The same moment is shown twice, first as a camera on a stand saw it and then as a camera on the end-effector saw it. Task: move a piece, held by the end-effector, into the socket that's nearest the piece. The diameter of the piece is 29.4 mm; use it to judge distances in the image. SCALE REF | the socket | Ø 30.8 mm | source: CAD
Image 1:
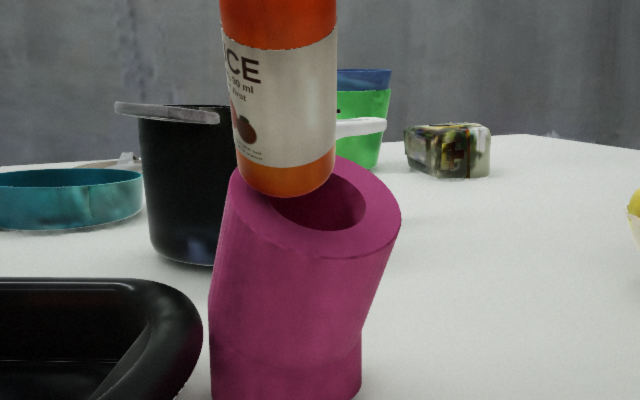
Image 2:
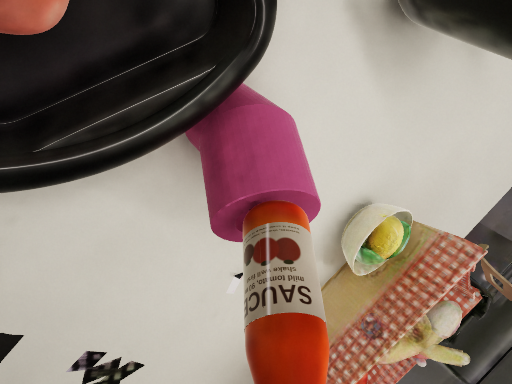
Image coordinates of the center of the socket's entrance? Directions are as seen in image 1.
(316, 197)

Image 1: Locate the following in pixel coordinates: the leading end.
(287, 173)

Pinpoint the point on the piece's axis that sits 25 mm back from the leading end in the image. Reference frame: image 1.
(283, 105)

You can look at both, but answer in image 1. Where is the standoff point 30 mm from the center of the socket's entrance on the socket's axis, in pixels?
(340, 113)

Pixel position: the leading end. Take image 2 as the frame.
(274, 215)

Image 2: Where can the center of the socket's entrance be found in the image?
(266, 219)

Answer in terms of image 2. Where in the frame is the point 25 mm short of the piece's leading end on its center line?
(279, 264)

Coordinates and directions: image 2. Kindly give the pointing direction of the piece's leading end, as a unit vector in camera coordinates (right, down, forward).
[-0.04, -0.74, 0.67]

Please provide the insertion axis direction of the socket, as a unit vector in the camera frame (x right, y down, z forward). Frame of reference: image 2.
[-0.19, -0.85, 0.49]

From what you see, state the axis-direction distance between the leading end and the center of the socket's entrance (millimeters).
4

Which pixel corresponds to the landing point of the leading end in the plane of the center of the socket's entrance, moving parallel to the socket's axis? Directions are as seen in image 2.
(272, 208)

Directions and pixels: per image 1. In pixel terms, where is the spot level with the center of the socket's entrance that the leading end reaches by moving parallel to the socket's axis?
(284, 183)

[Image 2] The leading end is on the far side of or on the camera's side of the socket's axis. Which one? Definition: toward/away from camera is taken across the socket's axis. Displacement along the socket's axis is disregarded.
Camera's side

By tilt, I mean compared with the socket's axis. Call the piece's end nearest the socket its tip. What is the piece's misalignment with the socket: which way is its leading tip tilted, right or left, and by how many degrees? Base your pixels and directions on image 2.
Right, 6.7 degrees

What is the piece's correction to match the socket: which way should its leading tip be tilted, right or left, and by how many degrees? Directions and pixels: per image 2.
Left, 6.7 degrees

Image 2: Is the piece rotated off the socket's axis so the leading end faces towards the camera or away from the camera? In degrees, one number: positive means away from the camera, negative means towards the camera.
13.0

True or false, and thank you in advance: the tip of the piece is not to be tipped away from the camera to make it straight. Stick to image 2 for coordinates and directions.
True
